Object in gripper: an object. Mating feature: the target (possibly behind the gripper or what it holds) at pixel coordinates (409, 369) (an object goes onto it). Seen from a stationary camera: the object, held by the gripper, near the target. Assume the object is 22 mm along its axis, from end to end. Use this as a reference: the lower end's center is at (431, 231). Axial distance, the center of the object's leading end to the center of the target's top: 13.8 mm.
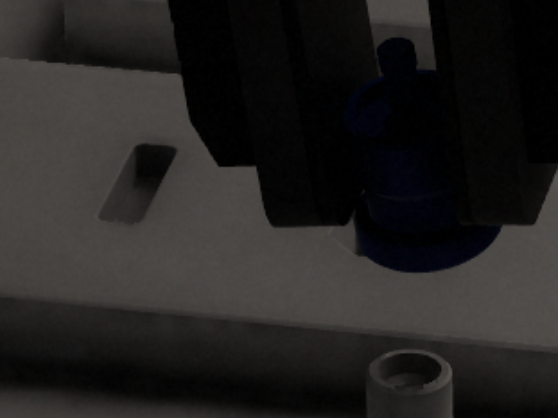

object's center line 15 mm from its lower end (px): (406, 103)
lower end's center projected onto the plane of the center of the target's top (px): (433, 354)
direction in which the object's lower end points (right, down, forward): [0.12, 0.78, 0.61]
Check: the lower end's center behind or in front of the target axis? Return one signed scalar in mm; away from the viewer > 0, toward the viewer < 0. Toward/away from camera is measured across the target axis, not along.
+2.8
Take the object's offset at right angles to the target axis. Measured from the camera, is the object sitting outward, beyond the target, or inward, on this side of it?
Outward
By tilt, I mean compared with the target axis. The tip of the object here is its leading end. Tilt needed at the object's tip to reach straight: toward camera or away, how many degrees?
Toward, 6°
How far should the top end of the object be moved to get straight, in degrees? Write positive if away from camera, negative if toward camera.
+6°
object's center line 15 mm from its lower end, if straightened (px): (429, 93)
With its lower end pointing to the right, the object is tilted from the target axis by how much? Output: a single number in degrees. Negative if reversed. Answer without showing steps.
+8
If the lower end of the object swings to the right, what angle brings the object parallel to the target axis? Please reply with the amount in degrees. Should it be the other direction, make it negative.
-8
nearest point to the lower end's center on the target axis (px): (406, 245)
